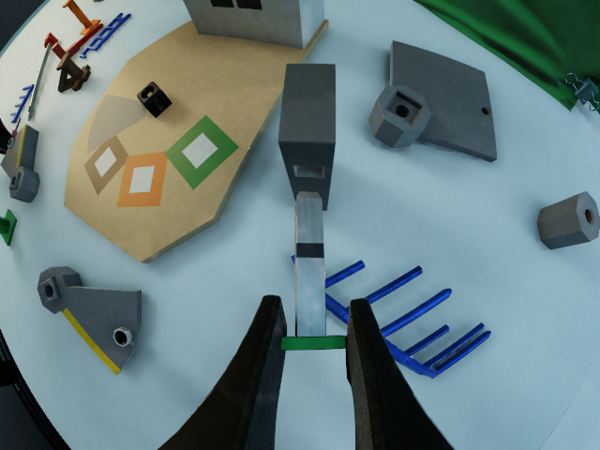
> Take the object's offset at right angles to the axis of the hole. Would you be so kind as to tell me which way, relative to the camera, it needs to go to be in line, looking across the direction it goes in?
Toward the camera
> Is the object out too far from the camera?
Yes
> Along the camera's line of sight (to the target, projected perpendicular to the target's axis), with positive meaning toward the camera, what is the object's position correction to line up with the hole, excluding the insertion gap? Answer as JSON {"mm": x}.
{"mm": 2}
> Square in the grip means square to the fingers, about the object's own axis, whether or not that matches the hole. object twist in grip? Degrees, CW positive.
+10°
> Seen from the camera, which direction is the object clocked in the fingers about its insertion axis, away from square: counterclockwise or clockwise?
clockwise
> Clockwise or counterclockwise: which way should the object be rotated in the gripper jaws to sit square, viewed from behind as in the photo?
Counterclockwise
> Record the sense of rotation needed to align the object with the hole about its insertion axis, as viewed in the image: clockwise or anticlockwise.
anticlockwise
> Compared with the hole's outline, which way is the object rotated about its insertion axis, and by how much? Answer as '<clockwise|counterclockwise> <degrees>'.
clockwise 8
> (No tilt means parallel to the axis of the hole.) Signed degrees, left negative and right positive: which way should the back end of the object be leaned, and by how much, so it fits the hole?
-4°
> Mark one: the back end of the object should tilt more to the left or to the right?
left
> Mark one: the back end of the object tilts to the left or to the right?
right
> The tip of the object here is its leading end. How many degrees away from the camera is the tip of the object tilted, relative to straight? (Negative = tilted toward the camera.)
11°
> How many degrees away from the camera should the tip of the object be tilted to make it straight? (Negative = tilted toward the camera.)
-11°
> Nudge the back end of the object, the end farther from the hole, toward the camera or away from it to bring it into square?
Away from it
